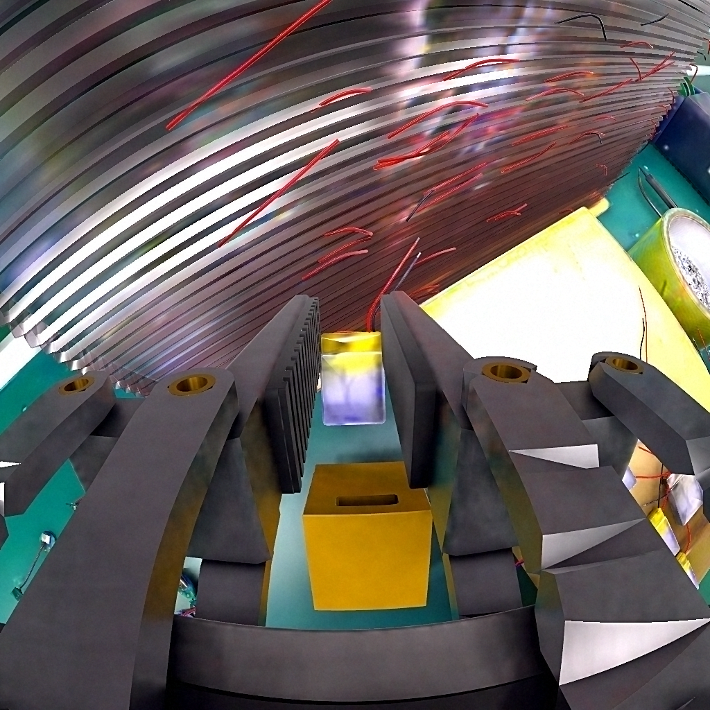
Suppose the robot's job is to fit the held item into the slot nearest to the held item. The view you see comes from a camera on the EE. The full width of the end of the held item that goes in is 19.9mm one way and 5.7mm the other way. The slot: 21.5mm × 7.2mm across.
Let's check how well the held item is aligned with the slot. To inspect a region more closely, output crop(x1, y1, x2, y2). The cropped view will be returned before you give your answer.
crop(150, 130, 570, 550)
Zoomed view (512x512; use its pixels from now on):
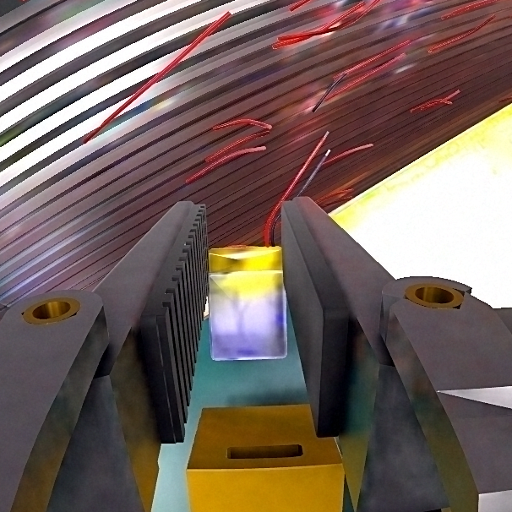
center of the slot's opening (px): (264, 452)
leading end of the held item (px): (249, 357)
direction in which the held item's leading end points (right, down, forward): [0.04, 0.99, 0.11]
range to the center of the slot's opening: 12.9 cm
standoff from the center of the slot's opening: 28 mm
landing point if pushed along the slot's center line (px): (253, 449)

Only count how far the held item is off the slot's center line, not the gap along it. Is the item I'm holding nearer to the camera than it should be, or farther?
It's farther than it should be.

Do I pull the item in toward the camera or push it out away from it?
Pull it in toward the camera, 2 mm.

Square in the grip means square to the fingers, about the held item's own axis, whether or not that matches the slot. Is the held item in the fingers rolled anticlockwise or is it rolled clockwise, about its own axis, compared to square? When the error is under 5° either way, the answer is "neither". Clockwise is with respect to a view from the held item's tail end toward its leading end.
neither
